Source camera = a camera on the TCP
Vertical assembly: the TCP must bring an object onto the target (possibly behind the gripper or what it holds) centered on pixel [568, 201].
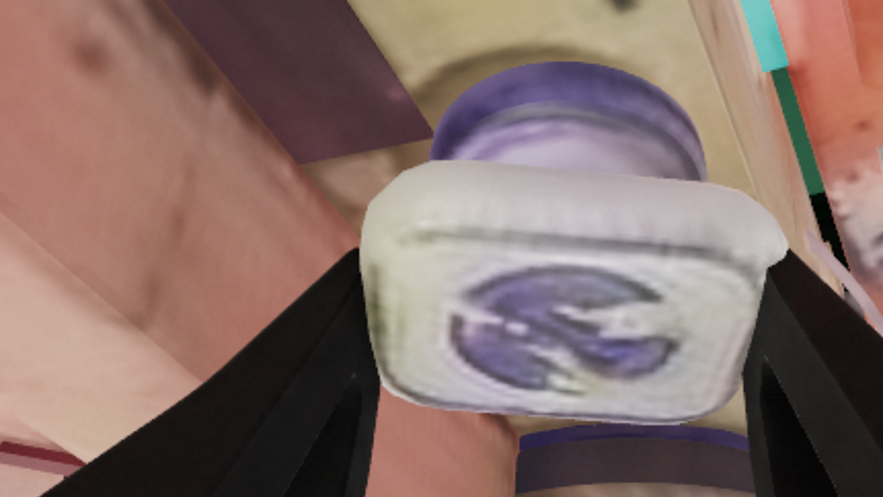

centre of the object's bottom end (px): (567,265)
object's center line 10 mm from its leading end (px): (566,336)
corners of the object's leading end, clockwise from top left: (383,142), (786,181), (710,362), (385,336)
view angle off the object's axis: 53°
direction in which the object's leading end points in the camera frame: [0.01, -0.67, 0.74]
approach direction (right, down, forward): [0.00, -0.69, 0.73]
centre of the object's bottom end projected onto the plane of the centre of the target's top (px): (567,219)
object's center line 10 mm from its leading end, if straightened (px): (566,338)
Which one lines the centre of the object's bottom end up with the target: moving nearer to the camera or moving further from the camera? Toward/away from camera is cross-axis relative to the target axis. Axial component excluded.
nearer
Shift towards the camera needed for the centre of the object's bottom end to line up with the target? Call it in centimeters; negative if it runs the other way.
+0.36
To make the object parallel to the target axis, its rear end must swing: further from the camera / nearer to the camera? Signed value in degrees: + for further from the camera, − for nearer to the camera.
+1
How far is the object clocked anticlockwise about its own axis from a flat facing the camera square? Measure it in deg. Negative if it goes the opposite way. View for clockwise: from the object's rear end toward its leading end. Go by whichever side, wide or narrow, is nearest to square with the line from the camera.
-6
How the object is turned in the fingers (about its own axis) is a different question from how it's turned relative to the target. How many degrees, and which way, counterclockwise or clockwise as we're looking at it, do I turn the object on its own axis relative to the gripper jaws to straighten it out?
7 degrees counterclockwise
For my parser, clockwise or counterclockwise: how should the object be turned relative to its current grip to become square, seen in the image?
counterclockwise
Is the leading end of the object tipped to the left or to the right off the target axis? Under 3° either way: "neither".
neither
